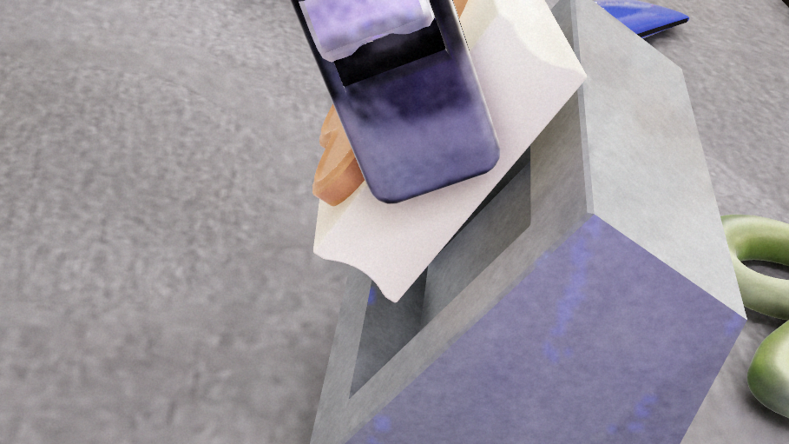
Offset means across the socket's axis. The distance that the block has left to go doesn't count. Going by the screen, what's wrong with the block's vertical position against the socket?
It's high

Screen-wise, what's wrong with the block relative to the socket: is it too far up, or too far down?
It's too far up on the screen.

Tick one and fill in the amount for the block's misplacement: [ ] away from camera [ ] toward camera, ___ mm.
Toward camera, 1.4 mm

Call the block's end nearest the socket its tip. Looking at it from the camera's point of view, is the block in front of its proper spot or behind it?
front
